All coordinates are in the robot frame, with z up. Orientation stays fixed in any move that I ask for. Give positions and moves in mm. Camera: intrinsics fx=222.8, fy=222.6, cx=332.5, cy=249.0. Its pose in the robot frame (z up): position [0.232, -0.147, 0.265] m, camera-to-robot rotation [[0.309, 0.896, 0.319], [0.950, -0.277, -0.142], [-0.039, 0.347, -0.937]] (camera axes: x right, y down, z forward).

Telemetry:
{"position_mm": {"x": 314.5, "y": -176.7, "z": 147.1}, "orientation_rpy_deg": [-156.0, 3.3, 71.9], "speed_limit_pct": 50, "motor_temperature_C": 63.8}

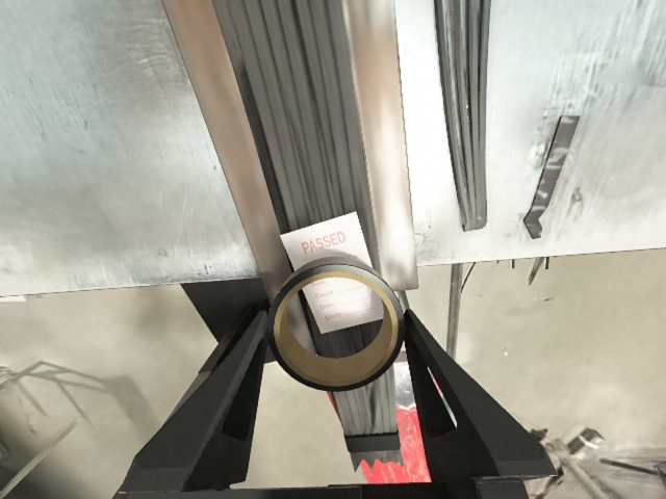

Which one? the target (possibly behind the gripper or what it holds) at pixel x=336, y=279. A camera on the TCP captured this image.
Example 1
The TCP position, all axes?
{"x": 314.5, "y": -176.7, "z": 147.1}
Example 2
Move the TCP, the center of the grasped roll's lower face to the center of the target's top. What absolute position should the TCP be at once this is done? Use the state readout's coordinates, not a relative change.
{"x": 297.8, "y": -170.8, "z": 128.4}
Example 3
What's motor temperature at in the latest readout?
63.8 C
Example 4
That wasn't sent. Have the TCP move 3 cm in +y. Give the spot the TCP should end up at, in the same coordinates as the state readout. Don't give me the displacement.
{"x": 314.5, "y": -146.7, "z": 147.1}
